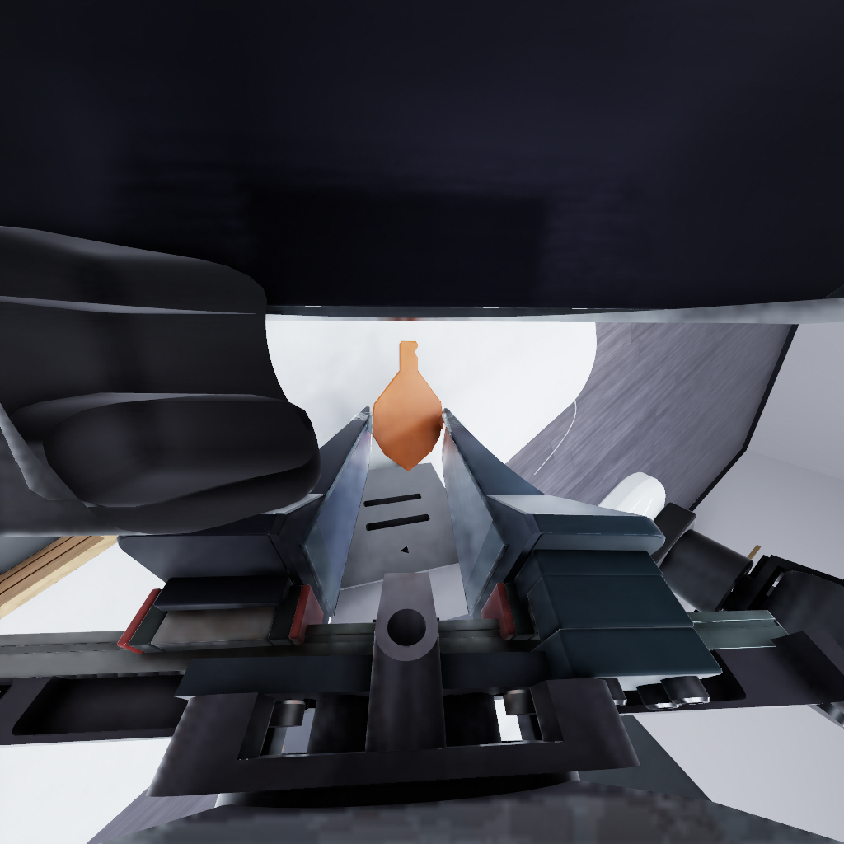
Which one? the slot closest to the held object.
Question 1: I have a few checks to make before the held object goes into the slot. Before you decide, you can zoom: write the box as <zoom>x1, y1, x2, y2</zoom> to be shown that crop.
<zoom>270, 220, 590, 540</zoom>
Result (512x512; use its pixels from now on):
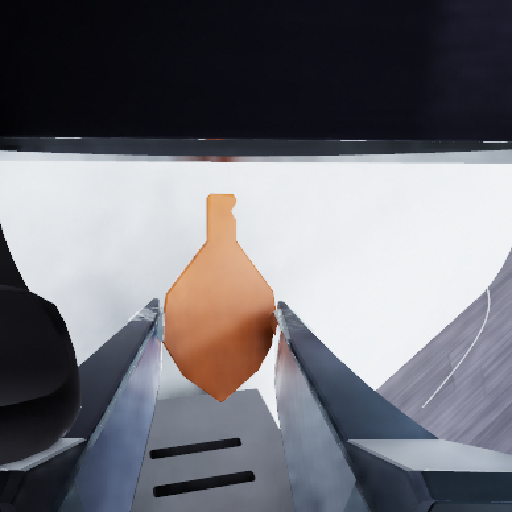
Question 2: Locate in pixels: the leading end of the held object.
(220, 400)
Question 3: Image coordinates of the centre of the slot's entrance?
(205, 483)
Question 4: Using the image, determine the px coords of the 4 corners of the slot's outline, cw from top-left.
(152, 486), (252, 470), (256, 480), (153, 498)
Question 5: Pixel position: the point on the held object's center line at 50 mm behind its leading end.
(220, 223)
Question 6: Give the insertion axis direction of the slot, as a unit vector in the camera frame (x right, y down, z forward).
[-0.03, 0.92, 0.40]
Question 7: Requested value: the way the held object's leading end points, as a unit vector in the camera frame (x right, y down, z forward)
[-0.01, 0.98, 0.19]
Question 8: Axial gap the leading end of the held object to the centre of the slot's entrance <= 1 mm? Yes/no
No
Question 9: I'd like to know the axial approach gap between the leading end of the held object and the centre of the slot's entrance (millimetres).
29.6 mm
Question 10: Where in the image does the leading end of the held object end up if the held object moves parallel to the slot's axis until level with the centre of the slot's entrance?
(220, 479)
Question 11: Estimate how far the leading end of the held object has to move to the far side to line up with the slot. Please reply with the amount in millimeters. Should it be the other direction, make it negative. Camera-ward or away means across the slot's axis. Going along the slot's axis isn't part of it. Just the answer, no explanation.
-1.6
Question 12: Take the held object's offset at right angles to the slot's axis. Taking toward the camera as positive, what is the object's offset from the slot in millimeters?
-1.6 mm
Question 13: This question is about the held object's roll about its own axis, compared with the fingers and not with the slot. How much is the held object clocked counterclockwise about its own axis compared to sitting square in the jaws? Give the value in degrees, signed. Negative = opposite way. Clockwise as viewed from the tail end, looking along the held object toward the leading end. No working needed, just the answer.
+12
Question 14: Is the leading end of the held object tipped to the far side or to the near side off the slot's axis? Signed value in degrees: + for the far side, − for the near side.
-12
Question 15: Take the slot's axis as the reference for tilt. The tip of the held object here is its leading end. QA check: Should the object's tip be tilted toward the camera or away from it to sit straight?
The tip should be tilted 12° away from the camera.
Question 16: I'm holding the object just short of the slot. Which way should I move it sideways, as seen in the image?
Left.
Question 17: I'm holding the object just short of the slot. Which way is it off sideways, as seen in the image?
Right.
